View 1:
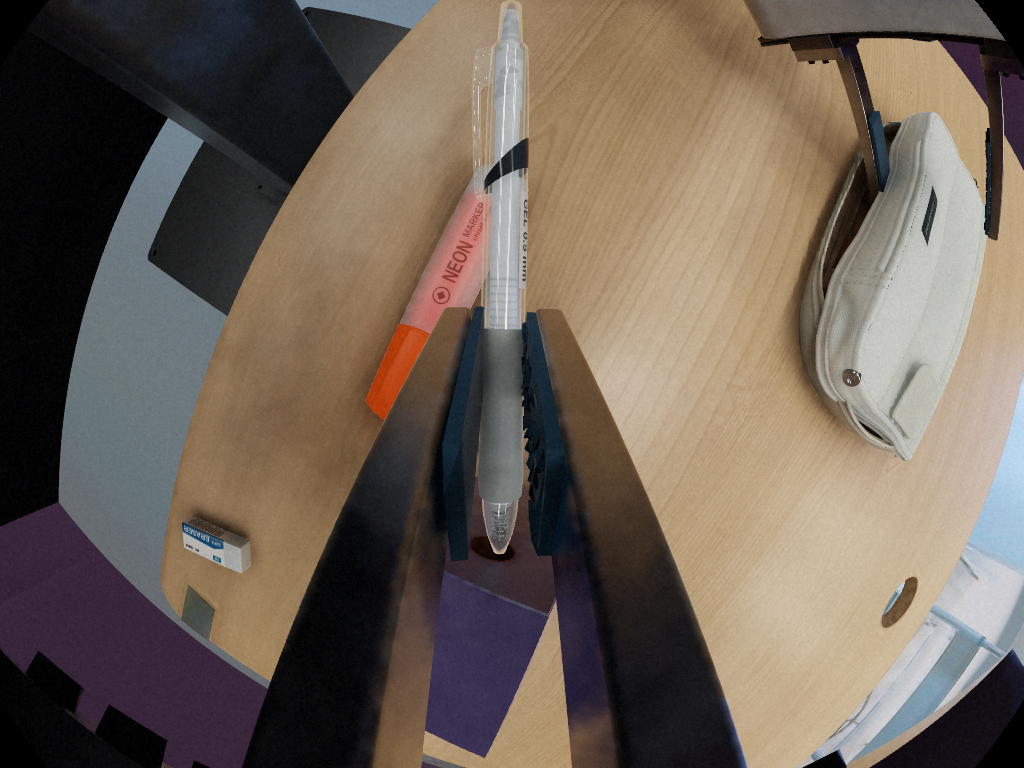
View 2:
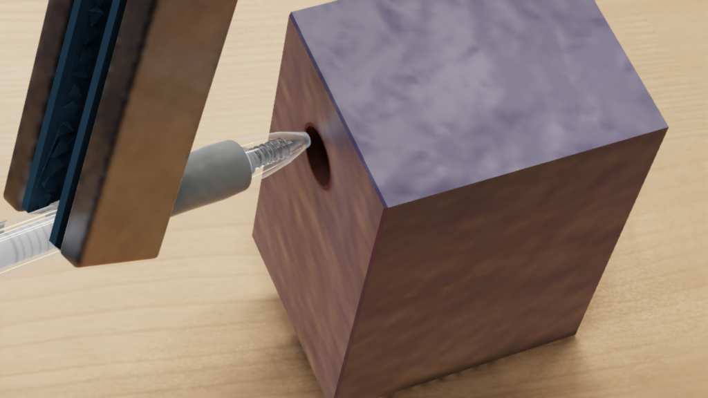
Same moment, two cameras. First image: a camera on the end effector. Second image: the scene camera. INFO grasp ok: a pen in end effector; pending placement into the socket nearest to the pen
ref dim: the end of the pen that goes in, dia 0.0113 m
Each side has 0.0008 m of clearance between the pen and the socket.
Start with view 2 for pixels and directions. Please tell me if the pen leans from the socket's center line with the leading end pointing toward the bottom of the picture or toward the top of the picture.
Up

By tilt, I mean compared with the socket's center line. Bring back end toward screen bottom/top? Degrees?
Toward screen top, 4°

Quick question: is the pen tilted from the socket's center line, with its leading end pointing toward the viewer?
No

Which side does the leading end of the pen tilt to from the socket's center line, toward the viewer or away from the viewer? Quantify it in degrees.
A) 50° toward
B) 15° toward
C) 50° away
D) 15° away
D

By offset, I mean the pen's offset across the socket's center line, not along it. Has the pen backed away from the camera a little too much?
No

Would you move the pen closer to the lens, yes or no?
No
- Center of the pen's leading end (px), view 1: [499, 550]
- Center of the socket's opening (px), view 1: [492, 548]
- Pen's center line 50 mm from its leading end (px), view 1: [501, 366]
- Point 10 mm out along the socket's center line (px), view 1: [501, 517]
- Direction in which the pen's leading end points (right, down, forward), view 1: [-0.02, 0.98, 0.20]
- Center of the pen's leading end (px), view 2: [306, 139]
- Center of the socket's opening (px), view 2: [317, 156]
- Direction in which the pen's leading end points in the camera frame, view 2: [0.78, -0.31, 0.55]
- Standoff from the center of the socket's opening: 1.8 mm
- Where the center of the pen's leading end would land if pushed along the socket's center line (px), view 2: [314, 136]
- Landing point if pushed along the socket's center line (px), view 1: [497, 556]

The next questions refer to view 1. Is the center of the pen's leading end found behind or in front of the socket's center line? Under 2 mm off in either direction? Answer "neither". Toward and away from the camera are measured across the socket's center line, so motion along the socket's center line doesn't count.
In front
